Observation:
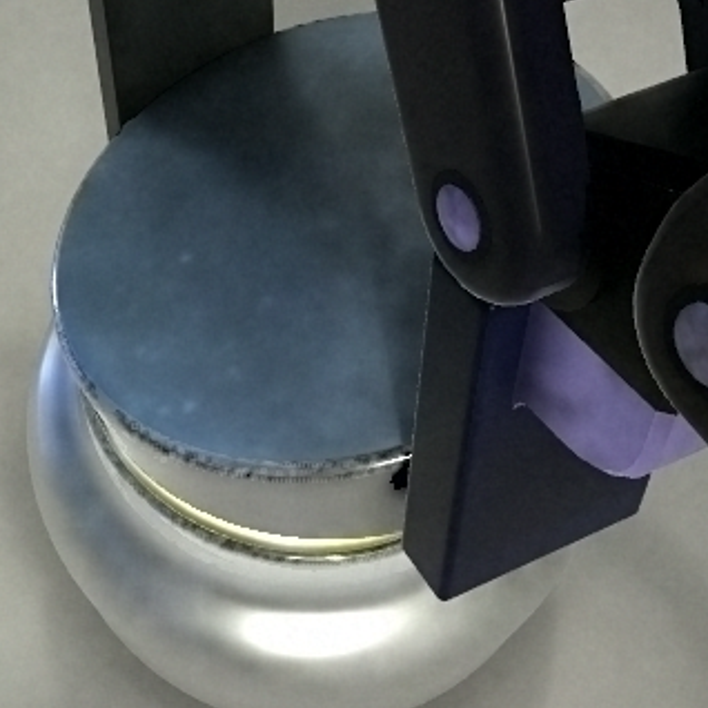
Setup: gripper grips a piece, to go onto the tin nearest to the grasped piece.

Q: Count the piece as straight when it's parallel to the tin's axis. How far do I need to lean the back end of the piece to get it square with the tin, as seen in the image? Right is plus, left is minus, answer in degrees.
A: 14°

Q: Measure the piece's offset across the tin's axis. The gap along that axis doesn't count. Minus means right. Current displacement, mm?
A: -4.6 mm

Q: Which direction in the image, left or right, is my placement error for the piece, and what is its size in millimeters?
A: Right, 4.6 mm

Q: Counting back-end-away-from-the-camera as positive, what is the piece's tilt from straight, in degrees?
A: 9 degrees

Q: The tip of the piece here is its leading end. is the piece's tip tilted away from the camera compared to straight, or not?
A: no
